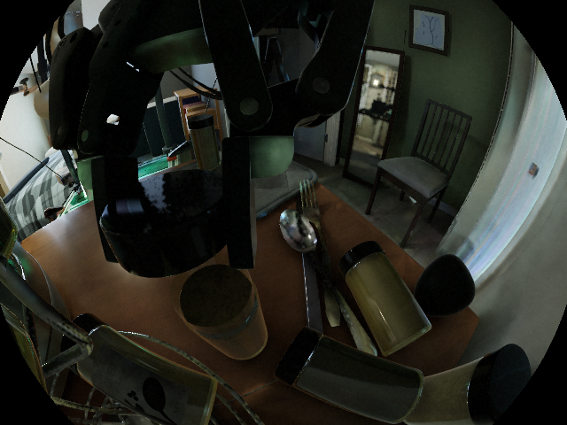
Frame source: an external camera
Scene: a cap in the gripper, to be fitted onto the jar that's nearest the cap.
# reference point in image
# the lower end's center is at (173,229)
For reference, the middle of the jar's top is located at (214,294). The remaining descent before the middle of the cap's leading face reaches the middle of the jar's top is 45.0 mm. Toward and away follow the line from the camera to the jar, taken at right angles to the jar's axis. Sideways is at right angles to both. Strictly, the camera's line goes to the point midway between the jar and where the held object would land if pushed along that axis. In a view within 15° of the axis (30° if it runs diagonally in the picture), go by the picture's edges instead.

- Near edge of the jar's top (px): (234,324)
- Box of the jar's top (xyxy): [179, 264, 251, 330]
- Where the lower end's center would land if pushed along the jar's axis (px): (208,292)
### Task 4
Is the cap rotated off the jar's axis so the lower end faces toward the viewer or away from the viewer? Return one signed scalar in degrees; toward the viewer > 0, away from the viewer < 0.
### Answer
+8
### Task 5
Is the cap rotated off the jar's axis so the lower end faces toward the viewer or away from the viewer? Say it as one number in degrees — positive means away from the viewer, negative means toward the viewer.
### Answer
-8
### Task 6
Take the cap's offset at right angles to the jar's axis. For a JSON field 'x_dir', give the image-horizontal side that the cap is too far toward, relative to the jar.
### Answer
left
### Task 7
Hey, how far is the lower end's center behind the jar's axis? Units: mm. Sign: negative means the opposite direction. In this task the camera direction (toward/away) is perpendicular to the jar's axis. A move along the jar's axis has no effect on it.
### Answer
+2.9
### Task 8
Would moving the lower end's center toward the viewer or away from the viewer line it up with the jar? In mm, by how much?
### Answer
Toward, 2.9 mm
